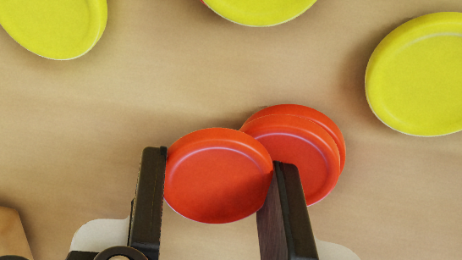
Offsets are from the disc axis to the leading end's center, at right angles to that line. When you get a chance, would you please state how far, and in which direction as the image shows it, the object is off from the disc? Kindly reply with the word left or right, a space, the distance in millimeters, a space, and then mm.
left 18 mm
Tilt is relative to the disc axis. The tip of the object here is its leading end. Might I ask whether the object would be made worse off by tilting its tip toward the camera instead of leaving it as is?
No
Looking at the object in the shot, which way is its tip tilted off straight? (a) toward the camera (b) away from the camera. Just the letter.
b
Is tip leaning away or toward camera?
away
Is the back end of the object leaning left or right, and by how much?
Right, 12.4°
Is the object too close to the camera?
No.
